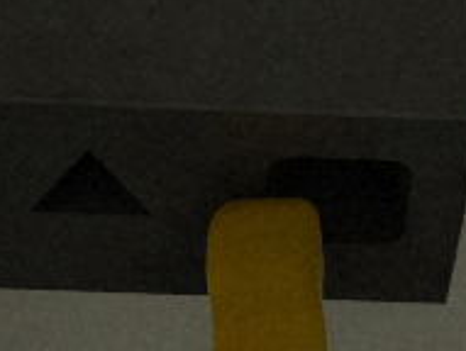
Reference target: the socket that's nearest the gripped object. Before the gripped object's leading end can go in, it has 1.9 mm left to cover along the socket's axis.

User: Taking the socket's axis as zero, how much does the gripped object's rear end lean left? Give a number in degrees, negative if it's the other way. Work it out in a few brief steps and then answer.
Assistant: Leading end at (269, 219)
10 mm back along its center line: (268, 303)
If it were straight, that would be at (266, 302)
The difference has a component of 1.6 px right
At about 9.71 px/mm, that's 1.6 / 9.71 = 0.2 mm
Its rear end leans asin(0.2 / 10) = 1° that way, so its leading end points left
So: -1

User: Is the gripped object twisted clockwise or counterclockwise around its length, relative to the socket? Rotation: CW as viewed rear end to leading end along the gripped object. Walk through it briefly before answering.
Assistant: Across its leading end, its midline runs from (220, 221) to (318, 216)
Matched to the socket, that would run from (220, 218) to (318, 220)
So it's rolled about 7° counterclockwise
So: counterclockwise

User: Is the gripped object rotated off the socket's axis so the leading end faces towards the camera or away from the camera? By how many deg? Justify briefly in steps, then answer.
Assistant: If it were straight, the gripped object would be seen about 56° from end-on
It's seen about 57° from end-on
Its rear end leans 57 - 56 = 1° away from the camera, so its leading end points towards the camera
So: 1° towards

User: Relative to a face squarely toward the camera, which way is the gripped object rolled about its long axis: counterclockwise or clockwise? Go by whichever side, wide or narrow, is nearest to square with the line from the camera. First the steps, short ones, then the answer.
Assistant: Across its leading end, its midline runs from (220, 221) to (318, 216)
Square to the camera, that would run from (220, 219) to (318, 219)
So it's rolled about 5° counterclockwise
So: counterclockwise
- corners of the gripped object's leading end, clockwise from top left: (215, 192), (315, 187), (321, 244), (225, 249)
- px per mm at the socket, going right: 9.2
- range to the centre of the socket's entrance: 18.8 cm
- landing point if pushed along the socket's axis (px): (269, 203)
